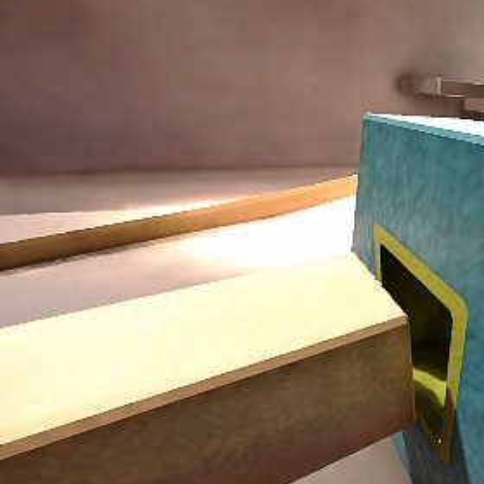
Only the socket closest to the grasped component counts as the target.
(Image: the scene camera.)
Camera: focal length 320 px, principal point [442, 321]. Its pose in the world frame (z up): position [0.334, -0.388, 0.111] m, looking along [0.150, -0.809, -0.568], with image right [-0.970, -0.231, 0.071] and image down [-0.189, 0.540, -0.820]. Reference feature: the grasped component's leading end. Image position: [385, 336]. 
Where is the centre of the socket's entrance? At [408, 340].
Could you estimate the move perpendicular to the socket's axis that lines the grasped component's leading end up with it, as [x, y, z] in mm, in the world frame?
[-3.1, 3.4, 0.7]
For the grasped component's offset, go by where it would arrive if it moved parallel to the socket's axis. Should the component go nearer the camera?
Yes
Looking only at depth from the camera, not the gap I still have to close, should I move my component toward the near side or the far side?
Toward the near side.
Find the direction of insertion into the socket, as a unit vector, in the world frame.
[-0.74, -0.67, 0.00]
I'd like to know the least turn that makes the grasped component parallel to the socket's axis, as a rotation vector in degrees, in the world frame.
[3, -3, -1]
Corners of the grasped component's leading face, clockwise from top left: [353, 249], [410, 317], [417, 425], [370, 347]
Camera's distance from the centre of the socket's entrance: 8.0 cm
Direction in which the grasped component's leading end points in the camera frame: [0.86, -0.30, 0.41]
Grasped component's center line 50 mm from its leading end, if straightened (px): [130, 402]
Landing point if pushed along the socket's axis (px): [401, 332]
